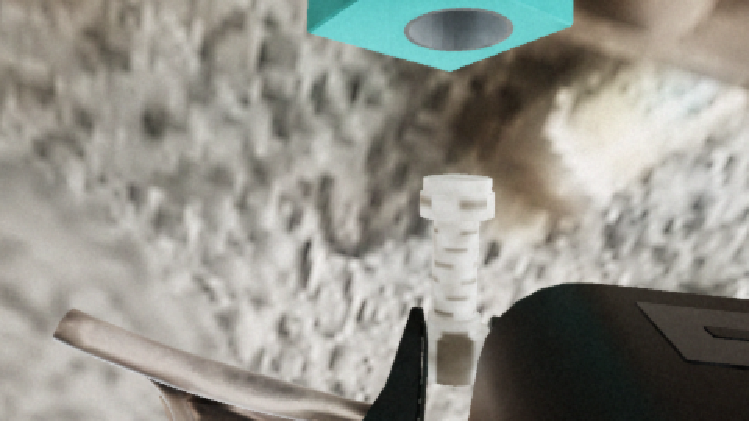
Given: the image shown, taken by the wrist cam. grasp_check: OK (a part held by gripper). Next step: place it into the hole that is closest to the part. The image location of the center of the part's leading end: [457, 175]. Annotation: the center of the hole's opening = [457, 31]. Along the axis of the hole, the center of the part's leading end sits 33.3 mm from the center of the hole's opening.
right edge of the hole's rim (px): [508, 30]
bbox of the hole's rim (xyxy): [408, 10, 508, 49]
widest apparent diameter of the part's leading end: 69 px
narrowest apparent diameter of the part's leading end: 7 px
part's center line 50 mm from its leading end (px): [452, 361]
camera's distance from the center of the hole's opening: 13.3 cm
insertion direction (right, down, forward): [0.02, -1.00, 0.03]
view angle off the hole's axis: 68 deg
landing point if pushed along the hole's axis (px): [460, 44]
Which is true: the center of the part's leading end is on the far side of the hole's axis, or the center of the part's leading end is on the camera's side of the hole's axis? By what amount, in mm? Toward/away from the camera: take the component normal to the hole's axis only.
far side, 8 mm
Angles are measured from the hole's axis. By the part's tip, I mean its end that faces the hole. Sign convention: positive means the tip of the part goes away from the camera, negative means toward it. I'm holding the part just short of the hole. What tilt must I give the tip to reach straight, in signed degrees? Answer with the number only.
13
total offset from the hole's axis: 8 mm
